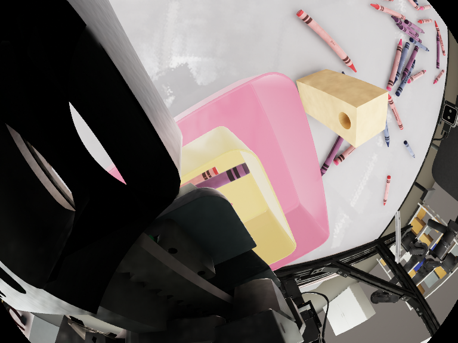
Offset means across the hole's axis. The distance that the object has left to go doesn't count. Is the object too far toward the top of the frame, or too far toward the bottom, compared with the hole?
Too far toward the top

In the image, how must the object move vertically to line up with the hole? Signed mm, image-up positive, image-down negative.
-2.1 mm

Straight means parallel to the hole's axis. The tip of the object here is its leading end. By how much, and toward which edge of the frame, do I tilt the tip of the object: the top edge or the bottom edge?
2° toward the top edge

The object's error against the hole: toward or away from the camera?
Away

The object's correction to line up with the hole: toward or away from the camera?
Toward
